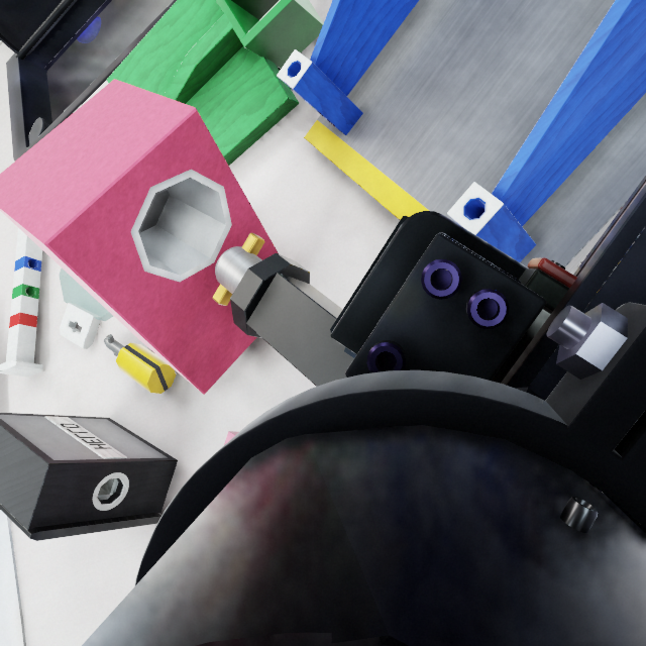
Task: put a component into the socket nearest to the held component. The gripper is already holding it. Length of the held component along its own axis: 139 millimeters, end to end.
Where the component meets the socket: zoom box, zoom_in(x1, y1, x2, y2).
zoom_in(110, 90, 420, 400)
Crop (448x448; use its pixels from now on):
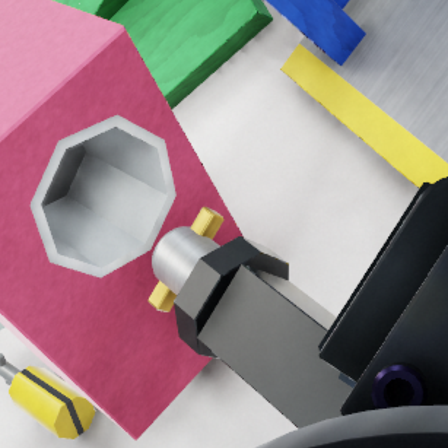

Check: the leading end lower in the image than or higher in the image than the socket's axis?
lower

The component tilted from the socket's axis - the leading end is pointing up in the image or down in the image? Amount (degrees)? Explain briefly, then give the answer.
Leading end at (174, 251)
50 mm back along its center line: (310, 363)
If it were straight, that would be at (317, 336)
The difference has a component of 27.0 px down in the image
At about 4.6 px/mm, that's 27.0 / 4.6 = 5.9 mm
Its tail end leans asin(5.9 / 50) = 7° that way, so its leading end points up in the image
Answer: up, 7 degrees

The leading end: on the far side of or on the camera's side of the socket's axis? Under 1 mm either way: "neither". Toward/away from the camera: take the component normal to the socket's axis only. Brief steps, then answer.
Leading end at (174, 251), socket at (108, 199)
Gap along the axis ≈ 11.6 mm
Pushed straight in, it lands at (147, 235)
Its miss has a component of 51.4 px away from the camera
Scale that way ≈ 3.15 px/mm
Offset = 51.4 / 3.15 = 16.3 mm
Answer: far side

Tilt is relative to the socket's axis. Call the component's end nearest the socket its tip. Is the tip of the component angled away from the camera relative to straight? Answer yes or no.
no
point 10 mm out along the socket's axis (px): (132, 213)
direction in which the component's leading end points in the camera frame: [-0.68, -0.54, 0.49]
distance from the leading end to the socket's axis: 16.5 mm
